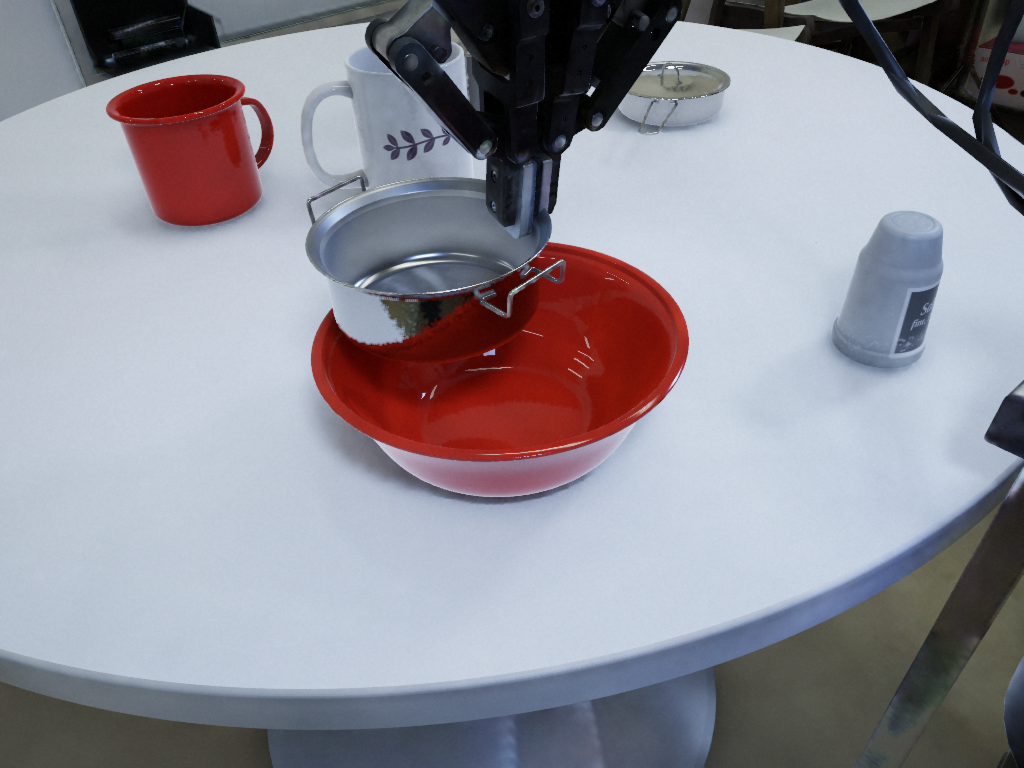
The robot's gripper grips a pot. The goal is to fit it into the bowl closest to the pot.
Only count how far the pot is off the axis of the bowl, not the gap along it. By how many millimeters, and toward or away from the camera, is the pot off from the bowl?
11.3 mm away from the camera.
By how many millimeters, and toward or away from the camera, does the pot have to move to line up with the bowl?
11.3 mm toward the camera.
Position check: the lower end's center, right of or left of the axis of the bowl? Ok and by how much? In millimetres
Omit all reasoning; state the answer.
Left, 25.5 mm
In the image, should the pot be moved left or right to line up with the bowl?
Right
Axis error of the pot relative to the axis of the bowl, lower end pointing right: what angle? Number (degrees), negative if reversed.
0
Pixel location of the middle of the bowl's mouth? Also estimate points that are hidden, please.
(498, 329)
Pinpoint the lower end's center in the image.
(438, 308)
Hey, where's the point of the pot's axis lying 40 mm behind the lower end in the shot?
(429, 227)
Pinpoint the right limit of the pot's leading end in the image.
(533, 300)
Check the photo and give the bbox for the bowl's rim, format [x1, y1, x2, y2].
[321, 243, 675, 450]
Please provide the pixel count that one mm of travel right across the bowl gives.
2.3
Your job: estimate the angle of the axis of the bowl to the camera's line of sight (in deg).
55°
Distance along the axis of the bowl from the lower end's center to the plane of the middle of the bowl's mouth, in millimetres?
6.1 mm
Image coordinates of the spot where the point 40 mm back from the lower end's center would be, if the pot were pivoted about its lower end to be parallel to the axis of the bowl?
(428, 227)
